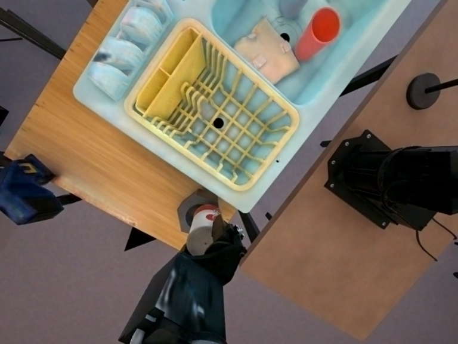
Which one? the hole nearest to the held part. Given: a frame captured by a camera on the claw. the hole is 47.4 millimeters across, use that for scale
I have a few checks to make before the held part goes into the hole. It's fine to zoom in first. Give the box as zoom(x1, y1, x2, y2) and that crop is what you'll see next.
zoom(160, 180, 260, 280)
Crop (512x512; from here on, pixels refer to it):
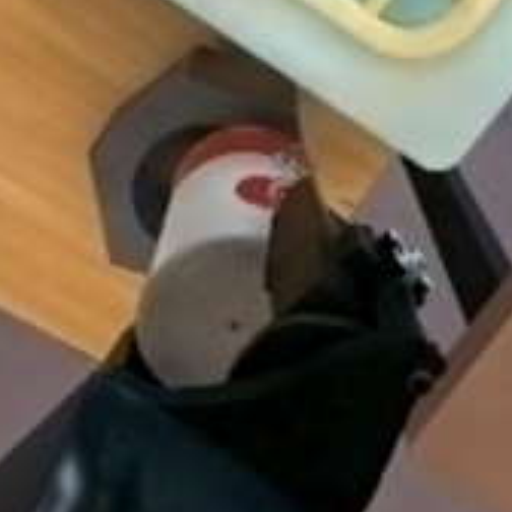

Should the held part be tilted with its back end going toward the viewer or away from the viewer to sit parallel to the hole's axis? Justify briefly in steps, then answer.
Leading end at (246, 192)
50 mm back along its center line: (236, 301)
If it were straight, that would be at (237, 287)
The difference has a component of 13.9 px away from the viewer
At about 3.78 px/mm, that's 13.9 / 3.78 = 3.7 mm
Its back end leans asin(3.7 / 50) = 4° that way, so its leading end points toward the viewer
Answer: toward

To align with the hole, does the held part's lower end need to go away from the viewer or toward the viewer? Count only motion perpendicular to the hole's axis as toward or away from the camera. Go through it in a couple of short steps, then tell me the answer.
Leading end at (246, 192), hole at (203, 191)
Gap along the axis ≈ 16.0 mm
Pushed straight in, it lands at (249, 170)
Its miss has a component of 26.9 px toward the viewer
Scale that way ≈ 2.82 px/mm
Offset = 26.9 / 2.82 = 9.5 mm
Answer: away

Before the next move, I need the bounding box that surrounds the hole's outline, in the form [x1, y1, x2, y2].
[131, 124, 274, 257]

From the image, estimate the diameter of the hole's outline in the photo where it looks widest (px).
143

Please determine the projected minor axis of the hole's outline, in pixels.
132

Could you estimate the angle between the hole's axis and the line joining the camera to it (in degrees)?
27

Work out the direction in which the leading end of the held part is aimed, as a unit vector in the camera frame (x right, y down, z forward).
[-0.10, -0.22, 0.97]
